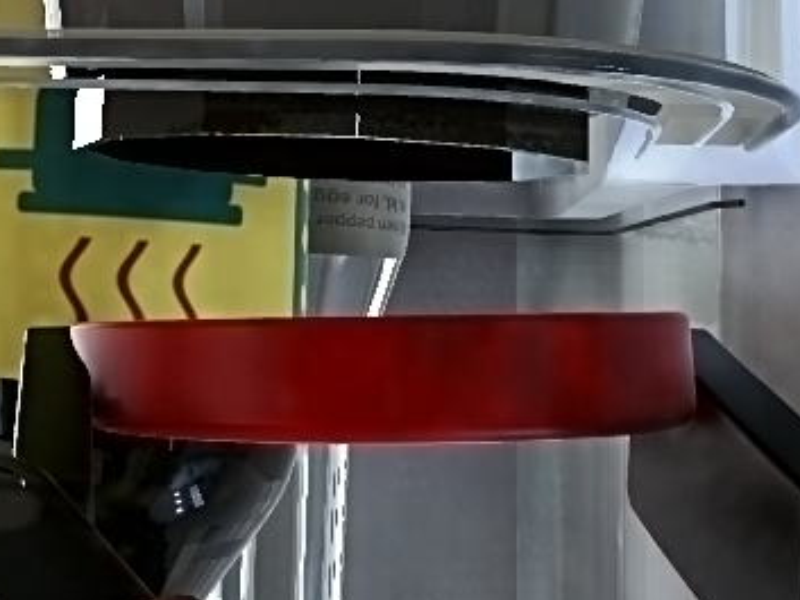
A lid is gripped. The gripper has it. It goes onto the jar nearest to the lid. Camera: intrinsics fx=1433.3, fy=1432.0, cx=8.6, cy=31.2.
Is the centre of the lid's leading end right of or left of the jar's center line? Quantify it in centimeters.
right, 0.47 cm

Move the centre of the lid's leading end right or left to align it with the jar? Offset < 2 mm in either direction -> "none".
left

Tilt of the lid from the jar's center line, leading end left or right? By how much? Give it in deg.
left, 5.4°

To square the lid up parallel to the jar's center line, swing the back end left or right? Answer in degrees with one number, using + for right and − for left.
-5.4

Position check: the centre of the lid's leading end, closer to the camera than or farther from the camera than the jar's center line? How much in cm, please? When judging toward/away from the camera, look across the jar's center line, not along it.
Unclear from this view: probably between 1.40 cm closer and 0.10 cm closer. A closer look or another angle would help.

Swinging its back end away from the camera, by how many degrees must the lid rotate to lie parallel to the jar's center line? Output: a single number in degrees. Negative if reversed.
1.0

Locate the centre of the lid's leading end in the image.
(364, 317)

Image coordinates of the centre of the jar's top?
(326, 163)

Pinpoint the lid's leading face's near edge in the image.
(369, 315)

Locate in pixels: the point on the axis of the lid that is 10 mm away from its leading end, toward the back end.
(370, 412)

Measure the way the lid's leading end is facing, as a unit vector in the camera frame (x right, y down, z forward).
[-0.02, -0.98, 0.20]

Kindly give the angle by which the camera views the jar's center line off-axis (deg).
85.0°

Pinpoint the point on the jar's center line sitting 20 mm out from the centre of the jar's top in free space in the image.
(319, 341)

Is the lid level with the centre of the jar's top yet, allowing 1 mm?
no

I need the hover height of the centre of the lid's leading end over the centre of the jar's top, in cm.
1.68 cm

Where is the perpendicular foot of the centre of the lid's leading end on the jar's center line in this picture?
(320, 313)

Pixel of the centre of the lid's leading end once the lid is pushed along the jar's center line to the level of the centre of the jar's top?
(369, 162)

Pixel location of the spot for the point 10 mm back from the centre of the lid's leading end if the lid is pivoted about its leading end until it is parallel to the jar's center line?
(361, 411)

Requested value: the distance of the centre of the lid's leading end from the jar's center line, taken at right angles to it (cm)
0.65 cm
